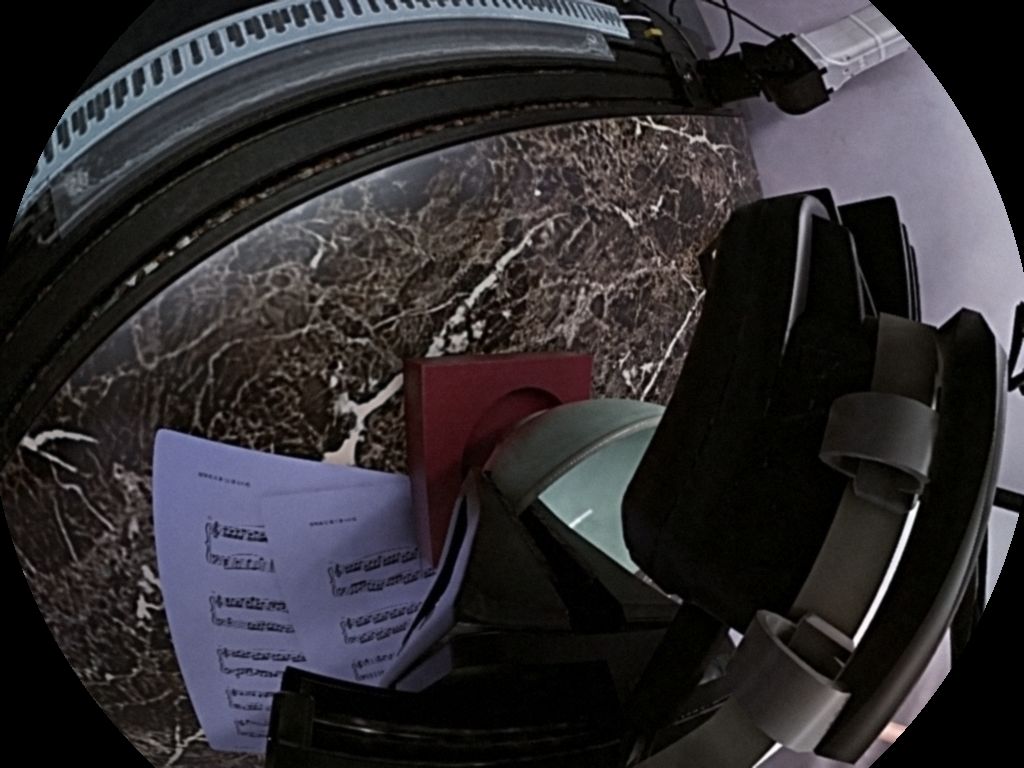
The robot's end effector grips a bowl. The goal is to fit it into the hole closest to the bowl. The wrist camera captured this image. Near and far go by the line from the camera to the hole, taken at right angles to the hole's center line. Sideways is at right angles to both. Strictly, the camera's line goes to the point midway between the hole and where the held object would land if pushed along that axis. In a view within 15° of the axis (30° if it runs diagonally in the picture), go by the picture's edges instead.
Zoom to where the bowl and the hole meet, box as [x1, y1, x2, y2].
[410, 270, 730, 590]
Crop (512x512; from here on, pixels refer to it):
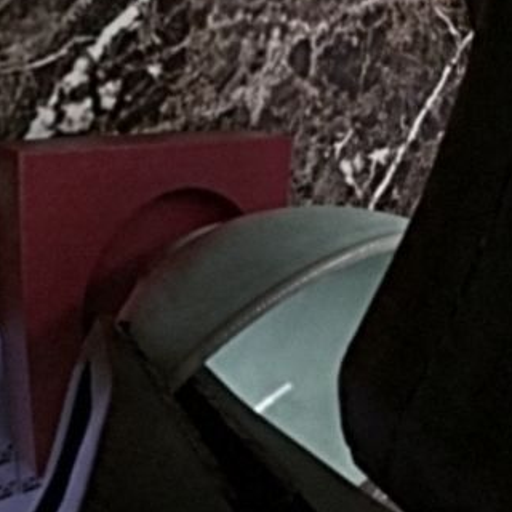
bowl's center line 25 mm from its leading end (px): (245, 348)
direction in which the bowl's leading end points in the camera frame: [-0.40, -0.44, 0.81]
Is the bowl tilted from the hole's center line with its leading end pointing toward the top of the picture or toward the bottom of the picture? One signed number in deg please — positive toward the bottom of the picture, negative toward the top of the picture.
-18
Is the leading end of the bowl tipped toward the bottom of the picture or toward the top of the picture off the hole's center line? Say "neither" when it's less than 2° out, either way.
up
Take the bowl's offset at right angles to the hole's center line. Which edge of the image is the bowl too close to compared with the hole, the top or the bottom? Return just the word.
top
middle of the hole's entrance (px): (180, 298)
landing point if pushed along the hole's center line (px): (186, 288)
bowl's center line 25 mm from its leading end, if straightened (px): (260, 326)
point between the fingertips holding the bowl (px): (127, 336)
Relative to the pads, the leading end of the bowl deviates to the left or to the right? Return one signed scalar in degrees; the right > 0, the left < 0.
-14
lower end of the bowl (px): (206, 299)
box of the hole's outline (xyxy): [81, 187, 259, 399]
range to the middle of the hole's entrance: 19.5 cm
